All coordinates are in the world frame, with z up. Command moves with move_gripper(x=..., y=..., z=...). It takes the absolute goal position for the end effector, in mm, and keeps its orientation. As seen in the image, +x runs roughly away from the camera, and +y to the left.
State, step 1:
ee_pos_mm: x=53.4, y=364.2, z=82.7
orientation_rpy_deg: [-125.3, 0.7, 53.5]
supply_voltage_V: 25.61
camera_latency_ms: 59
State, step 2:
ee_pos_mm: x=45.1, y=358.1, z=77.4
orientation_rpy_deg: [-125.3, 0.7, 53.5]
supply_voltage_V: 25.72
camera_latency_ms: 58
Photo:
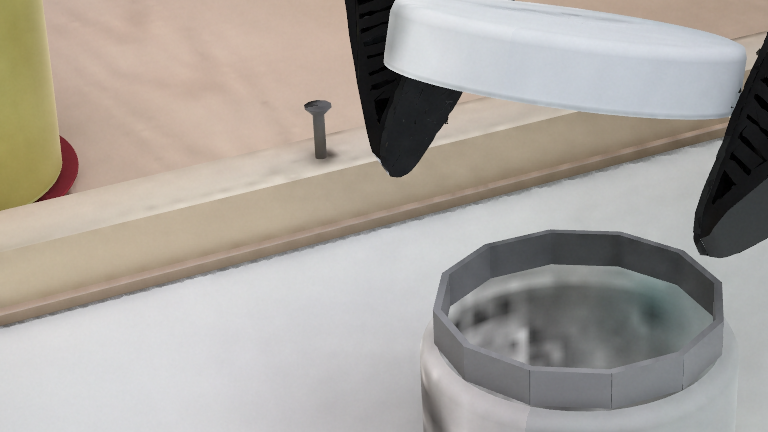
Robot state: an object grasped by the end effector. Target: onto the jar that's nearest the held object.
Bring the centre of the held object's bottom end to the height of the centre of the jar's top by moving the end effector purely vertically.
move_gripper(x=45.1, y=358.1, z=33.6)
